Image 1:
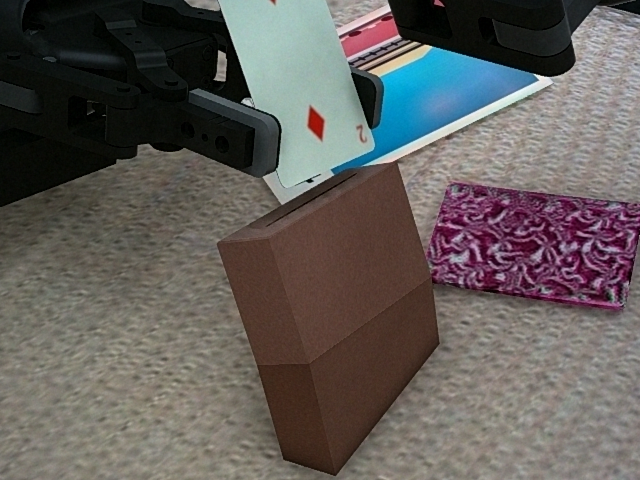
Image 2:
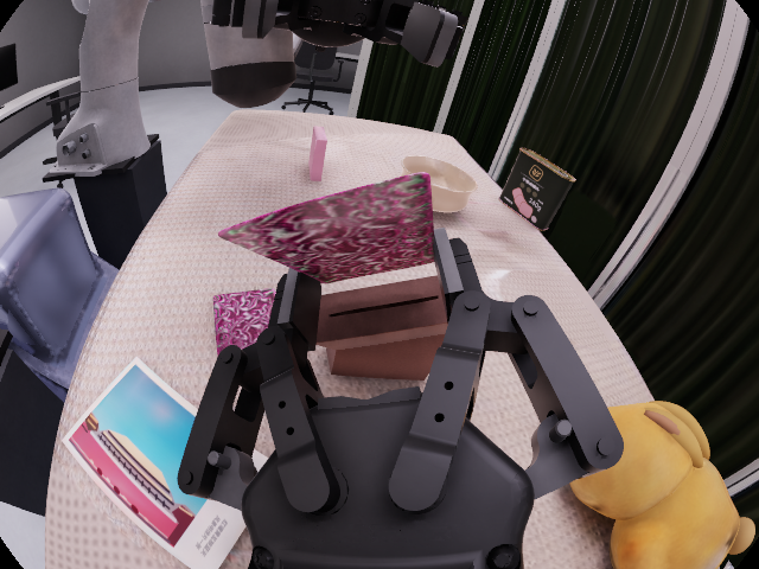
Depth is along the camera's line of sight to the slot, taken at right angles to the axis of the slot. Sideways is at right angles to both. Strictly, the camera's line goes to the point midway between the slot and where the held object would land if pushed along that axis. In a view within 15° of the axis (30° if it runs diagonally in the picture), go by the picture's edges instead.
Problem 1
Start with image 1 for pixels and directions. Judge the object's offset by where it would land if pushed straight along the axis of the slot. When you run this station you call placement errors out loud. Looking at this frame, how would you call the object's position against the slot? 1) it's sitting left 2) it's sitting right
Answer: 2
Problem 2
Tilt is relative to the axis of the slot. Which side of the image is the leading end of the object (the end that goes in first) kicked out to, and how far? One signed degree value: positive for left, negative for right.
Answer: -2°
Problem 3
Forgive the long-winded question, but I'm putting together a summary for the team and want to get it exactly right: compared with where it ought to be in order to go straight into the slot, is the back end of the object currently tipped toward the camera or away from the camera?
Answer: Away
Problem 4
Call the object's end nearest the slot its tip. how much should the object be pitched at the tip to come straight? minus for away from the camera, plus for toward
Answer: -7°
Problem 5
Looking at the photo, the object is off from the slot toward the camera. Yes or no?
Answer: Yes
